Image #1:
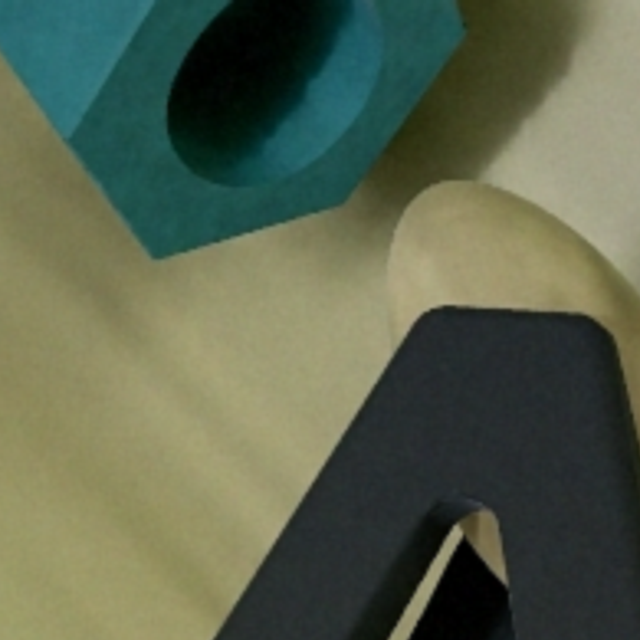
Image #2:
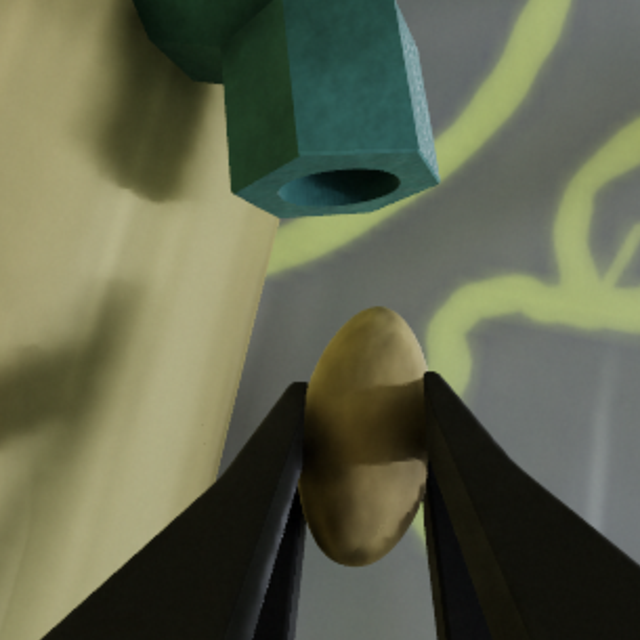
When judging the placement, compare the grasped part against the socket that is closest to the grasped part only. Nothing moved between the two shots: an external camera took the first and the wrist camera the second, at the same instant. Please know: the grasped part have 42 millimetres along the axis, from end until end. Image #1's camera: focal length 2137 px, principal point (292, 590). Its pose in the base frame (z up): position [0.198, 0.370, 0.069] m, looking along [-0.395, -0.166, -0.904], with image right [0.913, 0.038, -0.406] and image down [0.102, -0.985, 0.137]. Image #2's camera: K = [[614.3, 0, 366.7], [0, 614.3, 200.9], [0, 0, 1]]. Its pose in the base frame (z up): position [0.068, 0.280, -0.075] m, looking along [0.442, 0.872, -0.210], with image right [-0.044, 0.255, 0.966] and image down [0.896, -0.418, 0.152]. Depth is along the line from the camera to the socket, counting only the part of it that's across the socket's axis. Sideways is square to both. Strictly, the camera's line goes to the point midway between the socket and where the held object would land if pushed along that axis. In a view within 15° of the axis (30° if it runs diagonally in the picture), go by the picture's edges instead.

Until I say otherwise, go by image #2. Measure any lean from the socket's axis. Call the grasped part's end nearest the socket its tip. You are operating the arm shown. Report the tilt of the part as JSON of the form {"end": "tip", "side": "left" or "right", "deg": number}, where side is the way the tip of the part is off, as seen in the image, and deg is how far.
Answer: {"end": "tip", "side": "right", "deg": 14}
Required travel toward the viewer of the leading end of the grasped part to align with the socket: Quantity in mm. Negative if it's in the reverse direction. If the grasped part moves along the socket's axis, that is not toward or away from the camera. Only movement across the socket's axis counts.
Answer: 5
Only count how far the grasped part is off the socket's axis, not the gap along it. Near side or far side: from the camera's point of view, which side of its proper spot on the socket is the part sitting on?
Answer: Far side
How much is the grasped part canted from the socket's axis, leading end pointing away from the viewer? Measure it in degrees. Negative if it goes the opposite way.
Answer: 13
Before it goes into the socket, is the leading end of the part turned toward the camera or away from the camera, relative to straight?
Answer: away
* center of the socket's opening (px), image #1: (275, 84)
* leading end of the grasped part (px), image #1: (429, 191)
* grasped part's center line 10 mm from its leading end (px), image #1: (487, 297)
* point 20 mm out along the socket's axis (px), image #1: (394, 232)
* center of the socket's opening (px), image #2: (340, 189)
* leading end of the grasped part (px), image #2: (381, 308)
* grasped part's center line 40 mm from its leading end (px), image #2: (354, 549)
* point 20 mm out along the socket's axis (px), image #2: (353, 292)
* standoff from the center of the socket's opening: 23 mm
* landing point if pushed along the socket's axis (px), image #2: (365, 193)
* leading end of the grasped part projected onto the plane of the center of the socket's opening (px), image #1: (288, 19)
